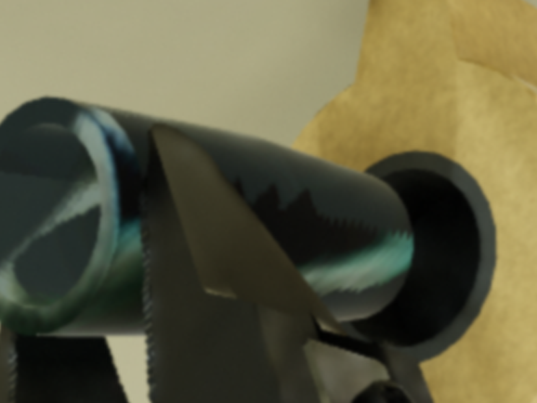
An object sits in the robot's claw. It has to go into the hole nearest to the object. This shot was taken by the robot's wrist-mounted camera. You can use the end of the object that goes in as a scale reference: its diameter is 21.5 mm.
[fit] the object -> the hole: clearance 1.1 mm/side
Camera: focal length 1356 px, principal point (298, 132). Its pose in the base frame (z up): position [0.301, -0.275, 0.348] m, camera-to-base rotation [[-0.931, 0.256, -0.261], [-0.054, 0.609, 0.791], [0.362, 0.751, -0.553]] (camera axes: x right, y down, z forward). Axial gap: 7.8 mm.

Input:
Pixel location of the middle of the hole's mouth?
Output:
(403, 256)

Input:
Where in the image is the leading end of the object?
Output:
(352, 245)

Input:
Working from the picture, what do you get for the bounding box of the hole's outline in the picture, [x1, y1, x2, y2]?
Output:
[332, 168, 480, 347]

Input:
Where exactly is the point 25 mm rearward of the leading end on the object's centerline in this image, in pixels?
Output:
(221, 232)

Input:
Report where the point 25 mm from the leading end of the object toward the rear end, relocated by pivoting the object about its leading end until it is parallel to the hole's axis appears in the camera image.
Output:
(220, 208)

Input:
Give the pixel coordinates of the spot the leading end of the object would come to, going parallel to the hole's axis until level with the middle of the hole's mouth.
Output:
(388, 256)

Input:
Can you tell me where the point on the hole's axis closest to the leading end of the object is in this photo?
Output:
(367, 246)

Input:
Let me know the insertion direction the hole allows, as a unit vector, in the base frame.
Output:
[-0.72, 0.69, 0.00]

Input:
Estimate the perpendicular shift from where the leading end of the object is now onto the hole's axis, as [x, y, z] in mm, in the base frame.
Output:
[-1.3, -1.4, 1.5]

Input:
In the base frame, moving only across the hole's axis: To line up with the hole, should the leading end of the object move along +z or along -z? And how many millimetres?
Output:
1.5 mm +z

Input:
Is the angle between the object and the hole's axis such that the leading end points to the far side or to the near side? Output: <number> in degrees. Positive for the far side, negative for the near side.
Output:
+2

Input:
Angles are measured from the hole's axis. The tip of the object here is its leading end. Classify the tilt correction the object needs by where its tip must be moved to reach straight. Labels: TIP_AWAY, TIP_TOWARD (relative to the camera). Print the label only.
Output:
TIP_TOWARD

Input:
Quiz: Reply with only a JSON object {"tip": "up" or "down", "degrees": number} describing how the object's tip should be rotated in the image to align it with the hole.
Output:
{"tip": "down", "degrees": 6}

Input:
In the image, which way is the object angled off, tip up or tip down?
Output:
Tip up

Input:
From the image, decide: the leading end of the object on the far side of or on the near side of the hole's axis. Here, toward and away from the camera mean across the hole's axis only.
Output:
far side

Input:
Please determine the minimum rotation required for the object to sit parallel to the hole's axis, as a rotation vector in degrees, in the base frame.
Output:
[4, 4, -3]
